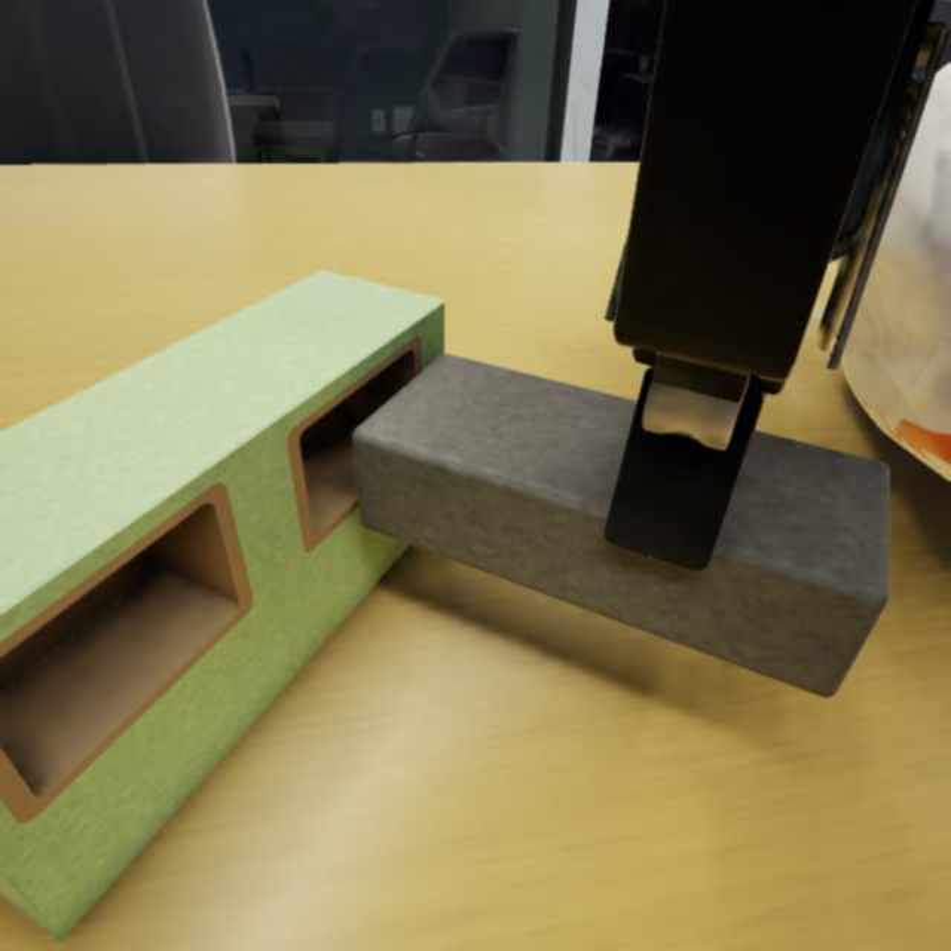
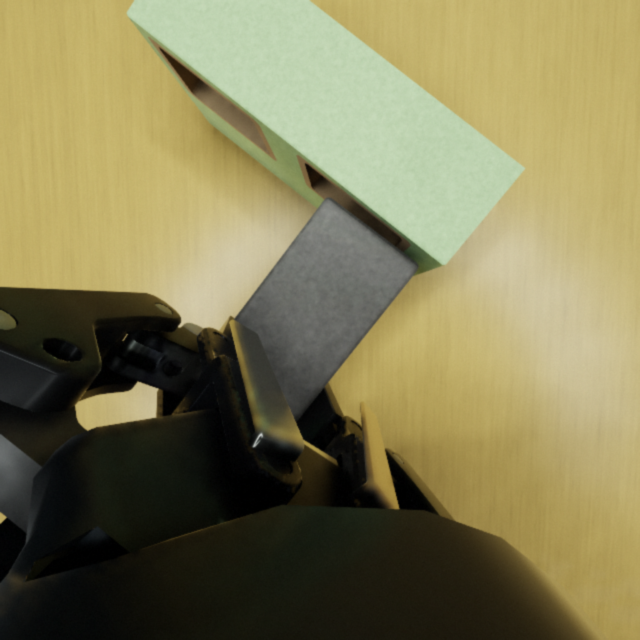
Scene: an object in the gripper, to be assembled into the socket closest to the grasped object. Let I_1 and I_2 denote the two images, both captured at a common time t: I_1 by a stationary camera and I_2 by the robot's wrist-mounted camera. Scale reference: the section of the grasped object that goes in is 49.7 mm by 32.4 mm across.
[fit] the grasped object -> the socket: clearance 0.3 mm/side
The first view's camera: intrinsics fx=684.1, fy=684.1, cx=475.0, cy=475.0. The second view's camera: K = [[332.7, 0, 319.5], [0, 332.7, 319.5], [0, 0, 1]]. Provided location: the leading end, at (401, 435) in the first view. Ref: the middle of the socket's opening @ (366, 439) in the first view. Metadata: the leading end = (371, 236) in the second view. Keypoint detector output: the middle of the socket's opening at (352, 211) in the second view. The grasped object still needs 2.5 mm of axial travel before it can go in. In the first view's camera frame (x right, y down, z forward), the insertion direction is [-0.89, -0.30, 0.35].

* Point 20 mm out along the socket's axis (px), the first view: (431, 461)
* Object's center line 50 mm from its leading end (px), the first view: (567, 485)
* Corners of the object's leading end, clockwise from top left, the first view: (347, 429), (442, 350), (442, 439), (357, 527)
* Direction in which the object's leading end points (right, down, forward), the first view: [-0.90, -0.28, 0.34]
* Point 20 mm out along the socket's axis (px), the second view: (324, 246)
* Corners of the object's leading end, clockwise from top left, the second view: (327, 193), (421, 265), (407, 272), (330, 213)
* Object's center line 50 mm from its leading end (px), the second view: (306, 321)
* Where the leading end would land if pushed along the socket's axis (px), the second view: (374, 232)
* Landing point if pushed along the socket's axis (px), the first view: (394, 432)
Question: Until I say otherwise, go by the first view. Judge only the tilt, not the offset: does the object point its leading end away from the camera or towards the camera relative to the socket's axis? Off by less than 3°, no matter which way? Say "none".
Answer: none
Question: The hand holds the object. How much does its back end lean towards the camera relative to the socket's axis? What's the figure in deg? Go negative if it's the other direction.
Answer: 0
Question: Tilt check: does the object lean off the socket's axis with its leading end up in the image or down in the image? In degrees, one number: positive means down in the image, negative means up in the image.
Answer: 1
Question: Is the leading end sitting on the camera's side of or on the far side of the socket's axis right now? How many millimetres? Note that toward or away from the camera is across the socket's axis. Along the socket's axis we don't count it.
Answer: Far side, 14.0 mm
